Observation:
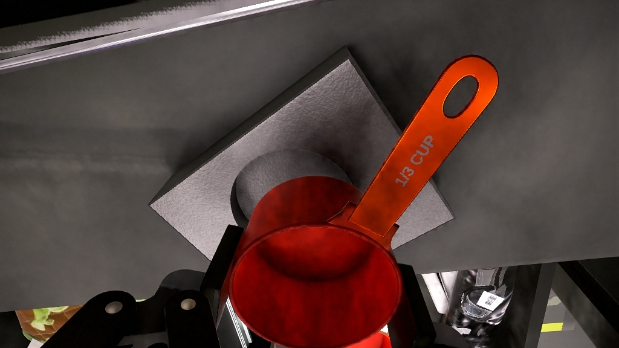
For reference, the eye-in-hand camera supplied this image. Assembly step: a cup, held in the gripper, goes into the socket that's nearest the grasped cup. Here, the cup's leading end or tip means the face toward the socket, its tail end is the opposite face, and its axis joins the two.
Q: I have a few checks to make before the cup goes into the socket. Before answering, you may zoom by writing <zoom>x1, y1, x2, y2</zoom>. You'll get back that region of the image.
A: <zoom>110, 8, 450, 348</zoom>
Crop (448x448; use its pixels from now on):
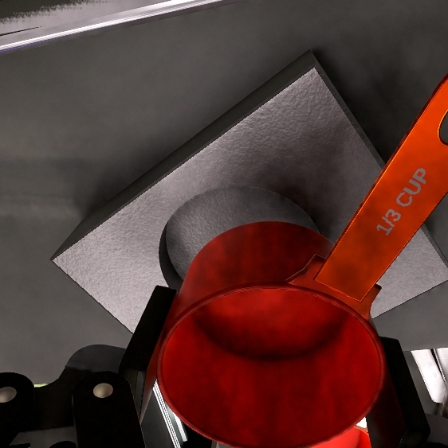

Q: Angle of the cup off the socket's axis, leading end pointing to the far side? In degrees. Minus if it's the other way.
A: 0.4

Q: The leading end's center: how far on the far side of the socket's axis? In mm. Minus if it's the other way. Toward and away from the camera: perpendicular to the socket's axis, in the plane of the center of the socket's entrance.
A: 2

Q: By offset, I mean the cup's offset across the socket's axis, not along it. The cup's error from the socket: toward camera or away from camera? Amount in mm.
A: Away from camera, 2 mm.

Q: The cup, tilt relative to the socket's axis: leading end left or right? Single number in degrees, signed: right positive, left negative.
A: -1.0

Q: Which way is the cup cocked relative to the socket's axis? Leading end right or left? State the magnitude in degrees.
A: 1.0 degrees left
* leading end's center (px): (270, 293)
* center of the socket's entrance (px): (241, 261)
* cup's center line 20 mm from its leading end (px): (270, 331)
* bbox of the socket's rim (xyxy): [158, 185, 325, 325]
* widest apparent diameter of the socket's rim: 167 px
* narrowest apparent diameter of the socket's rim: 140 px
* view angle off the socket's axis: 33.4 degrees
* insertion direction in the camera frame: [0.03, -0.46, 0.89]
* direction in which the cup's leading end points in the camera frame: [0.01, -0.46, 0.89]
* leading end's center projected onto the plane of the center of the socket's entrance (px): (270, 268)
